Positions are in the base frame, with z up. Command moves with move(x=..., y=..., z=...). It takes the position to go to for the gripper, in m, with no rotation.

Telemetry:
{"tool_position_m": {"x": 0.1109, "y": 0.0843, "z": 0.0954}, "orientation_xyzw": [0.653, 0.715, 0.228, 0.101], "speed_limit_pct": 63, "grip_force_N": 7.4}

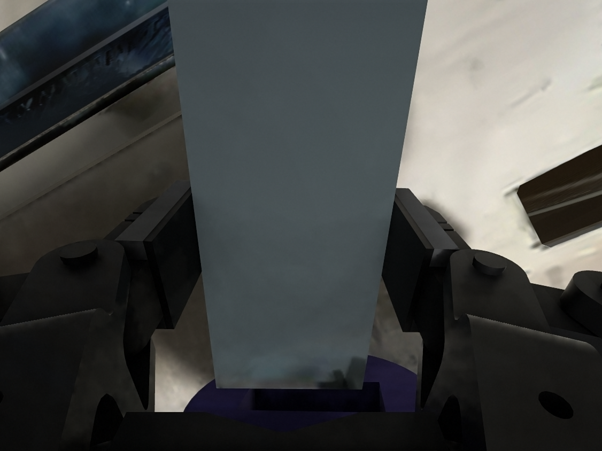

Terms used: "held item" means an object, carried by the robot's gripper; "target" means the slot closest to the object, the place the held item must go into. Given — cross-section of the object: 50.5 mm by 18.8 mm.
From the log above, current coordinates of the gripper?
{"x": 0.1109, "y": 0.0843, "z": 0.0954}
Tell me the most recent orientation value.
[0.653, 0.715, 0.228, 0.101]
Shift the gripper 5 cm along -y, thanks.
move(x=0.1109, y=0.0343, z=0.0954)
